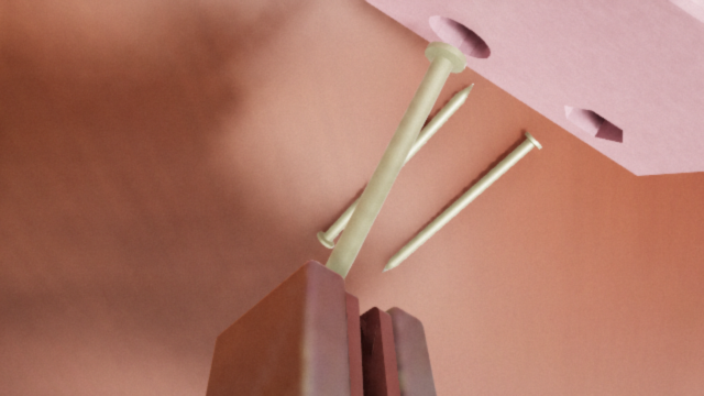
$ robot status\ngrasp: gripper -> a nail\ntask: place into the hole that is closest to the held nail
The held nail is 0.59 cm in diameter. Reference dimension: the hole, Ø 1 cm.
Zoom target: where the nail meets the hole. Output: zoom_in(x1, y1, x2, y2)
zoom_in(290, 0, 620, 330)
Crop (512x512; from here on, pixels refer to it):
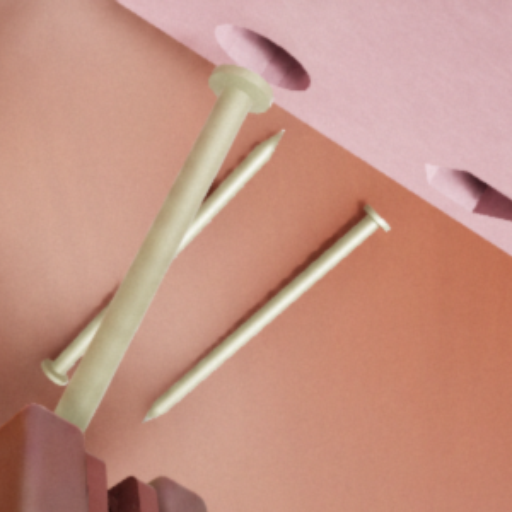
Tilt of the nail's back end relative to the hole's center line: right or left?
Right
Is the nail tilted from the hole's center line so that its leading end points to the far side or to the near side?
Far side
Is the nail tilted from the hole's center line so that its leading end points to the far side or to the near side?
Far side
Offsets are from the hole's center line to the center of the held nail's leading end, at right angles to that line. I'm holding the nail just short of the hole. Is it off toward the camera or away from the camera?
It's off toward the camera.
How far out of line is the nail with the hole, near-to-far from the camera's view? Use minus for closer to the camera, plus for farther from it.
-1.9 mm
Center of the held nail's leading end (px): (243, 85)
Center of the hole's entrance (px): (262, 58)
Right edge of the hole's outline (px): (309, 88)
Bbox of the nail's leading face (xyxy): [212, 63, 274, 105]
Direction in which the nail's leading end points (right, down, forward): [0.46, -0.87, 0.20]
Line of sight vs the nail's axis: 63°
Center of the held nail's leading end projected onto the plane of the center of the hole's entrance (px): (264, 51)
